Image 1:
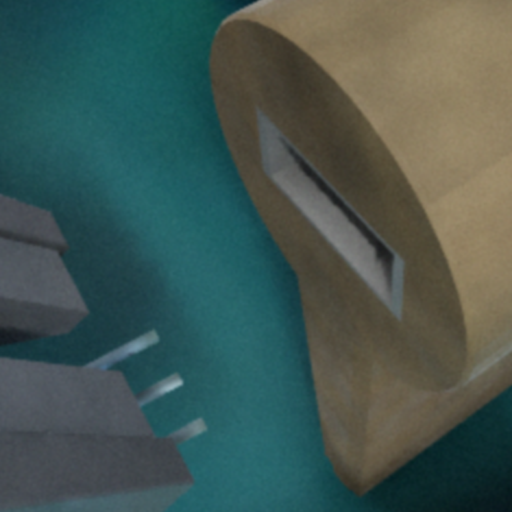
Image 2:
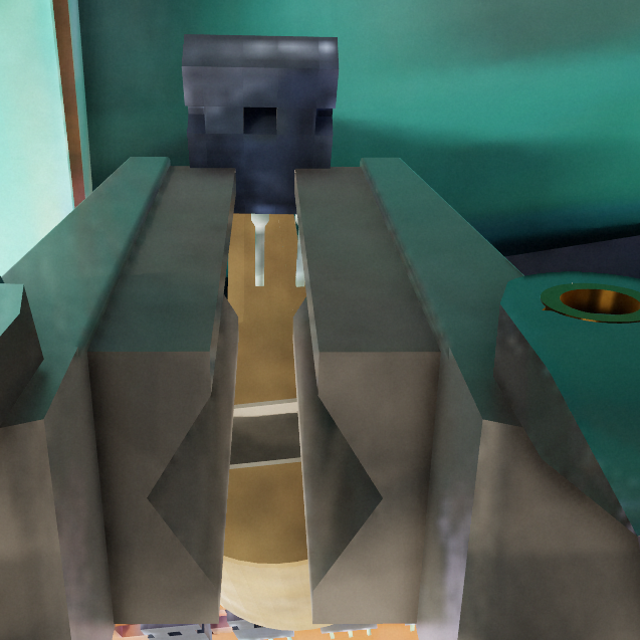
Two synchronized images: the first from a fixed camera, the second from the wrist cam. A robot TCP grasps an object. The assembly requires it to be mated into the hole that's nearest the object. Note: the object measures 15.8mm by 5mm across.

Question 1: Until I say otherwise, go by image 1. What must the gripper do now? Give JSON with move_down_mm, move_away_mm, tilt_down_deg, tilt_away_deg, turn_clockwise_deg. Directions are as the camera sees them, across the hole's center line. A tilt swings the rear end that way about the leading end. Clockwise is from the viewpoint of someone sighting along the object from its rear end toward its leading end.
{"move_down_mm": -6.0, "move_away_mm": -11.6, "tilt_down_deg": 5, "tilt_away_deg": -7, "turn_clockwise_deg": -4}
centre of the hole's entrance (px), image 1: [327, 212]
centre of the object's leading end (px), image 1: [180, 377]
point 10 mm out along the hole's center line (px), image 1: [240, 266]
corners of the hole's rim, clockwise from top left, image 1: [264, 118], [393, 254], [391, 308], [271, 176]
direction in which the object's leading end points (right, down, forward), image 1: [0.86, -0.44, 0.24]
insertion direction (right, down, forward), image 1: [0.80, -0.49, 0.35]
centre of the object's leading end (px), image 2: [259, 284]
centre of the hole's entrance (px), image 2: [276, 431]
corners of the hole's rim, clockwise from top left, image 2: [208, 411], [341, 397], [347, 452], [210, 466]
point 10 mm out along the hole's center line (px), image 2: [269, 398]
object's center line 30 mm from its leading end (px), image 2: [260, 104]
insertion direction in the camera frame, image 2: [0.10, 0.44, 0.89]
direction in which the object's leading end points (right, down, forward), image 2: [-0.02, 0.51, 0.86]
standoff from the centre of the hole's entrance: 18.4 mm
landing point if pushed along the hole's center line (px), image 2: [274, 355]
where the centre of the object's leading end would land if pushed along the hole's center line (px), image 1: [328, 282]
